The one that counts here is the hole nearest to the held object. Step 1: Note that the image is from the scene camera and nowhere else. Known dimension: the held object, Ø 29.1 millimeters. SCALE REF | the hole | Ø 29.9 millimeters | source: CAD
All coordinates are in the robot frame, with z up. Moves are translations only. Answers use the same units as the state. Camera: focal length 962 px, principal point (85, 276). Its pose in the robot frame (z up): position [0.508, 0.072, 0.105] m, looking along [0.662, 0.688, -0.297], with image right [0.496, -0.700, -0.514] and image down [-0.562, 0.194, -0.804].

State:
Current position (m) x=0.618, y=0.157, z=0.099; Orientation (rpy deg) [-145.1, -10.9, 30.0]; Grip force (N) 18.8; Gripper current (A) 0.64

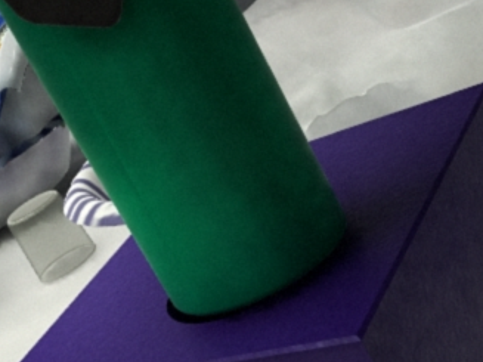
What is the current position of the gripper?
x=0.618, y=0.157, z=0.099
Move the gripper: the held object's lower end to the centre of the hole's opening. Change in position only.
x=0.002, y=0.003, z=-0.001
